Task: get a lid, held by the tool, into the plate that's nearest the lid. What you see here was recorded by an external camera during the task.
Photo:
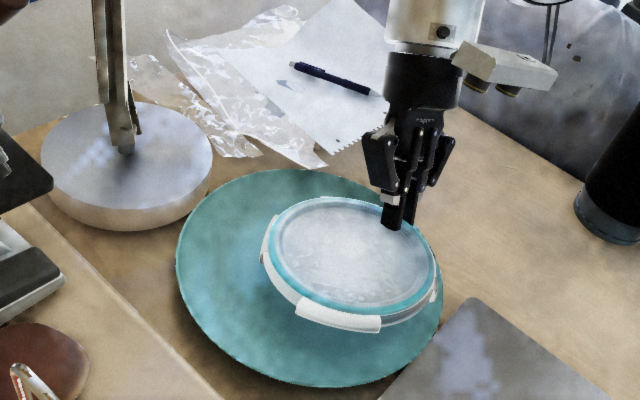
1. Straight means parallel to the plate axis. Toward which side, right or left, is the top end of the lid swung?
left
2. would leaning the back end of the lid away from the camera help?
no
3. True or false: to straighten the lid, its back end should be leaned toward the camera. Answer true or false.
true
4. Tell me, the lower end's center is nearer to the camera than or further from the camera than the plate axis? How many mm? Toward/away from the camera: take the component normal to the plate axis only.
0.4 mm nearer
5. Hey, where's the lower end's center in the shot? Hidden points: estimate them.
(347, 264)
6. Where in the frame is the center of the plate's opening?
(315, 261)
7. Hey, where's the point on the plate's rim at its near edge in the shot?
(273, 373)
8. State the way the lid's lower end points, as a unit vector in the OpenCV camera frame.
[-0.17, 0.79, 0.59]
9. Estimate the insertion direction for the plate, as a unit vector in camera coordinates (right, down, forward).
[-0.20, 0.70, 0.69]
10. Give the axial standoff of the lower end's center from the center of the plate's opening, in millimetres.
12.2
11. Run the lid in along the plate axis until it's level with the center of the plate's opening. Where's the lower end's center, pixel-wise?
(344, 271)
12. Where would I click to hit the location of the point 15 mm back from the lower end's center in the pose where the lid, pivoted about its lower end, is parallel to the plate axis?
(350, 254)
